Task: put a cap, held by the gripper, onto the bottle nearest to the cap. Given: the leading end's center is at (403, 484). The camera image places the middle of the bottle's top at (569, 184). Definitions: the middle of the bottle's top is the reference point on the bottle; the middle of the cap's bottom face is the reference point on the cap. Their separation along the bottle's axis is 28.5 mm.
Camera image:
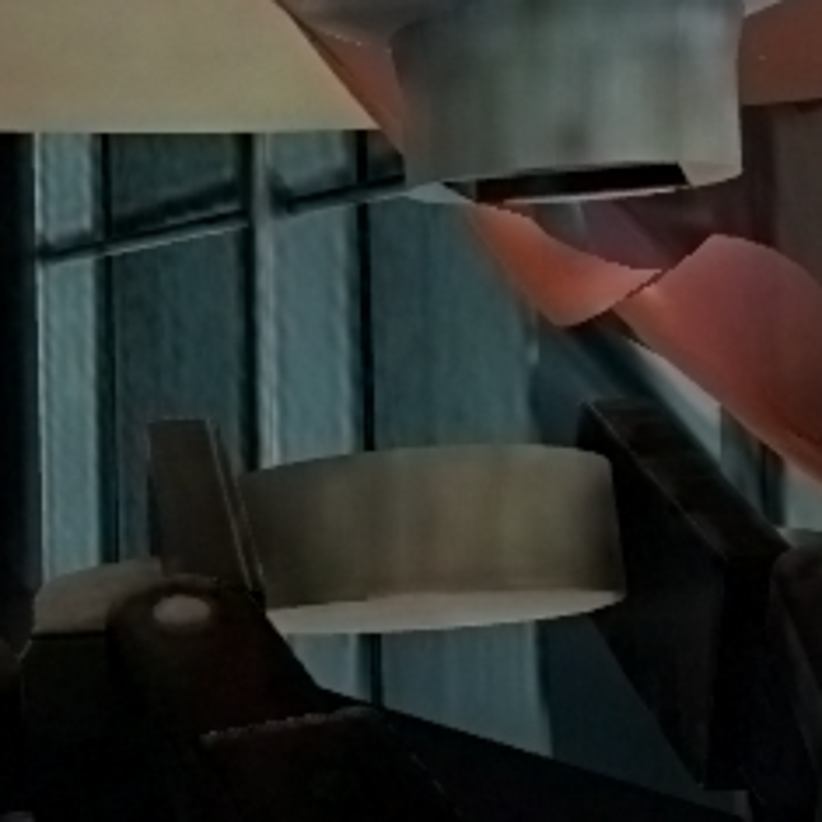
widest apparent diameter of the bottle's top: 336 px
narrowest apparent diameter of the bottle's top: 36 px
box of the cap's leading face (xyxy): [205, 444, 610, 515]
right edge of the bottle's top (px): (742, 173)
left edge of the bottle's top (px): (404, 195)
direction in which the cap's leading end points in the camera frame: [-0.05, -0.96, 0.27]
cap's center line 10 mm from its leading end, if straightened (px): (408, 585)
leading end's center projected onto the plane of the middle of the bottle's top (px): (391, 198)
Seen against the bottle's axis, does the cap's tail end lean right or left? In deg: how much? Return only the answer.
4° right
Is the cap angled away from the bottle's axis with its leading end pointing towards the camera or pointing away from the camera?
away
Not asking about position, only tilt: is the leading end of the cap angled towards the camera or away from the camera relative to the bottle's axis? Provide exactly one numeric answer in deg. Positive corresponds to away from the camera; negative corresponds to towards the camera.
+12
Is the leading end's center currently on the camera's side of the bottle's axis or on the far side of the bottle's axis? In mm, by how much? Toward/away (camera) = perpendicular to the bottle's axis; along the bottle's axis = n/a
Hard to tell from this view: somewhere between 7.0 mm to the camera's side and 5.0 mm to the far side. I'd look again from closer, or from another side.
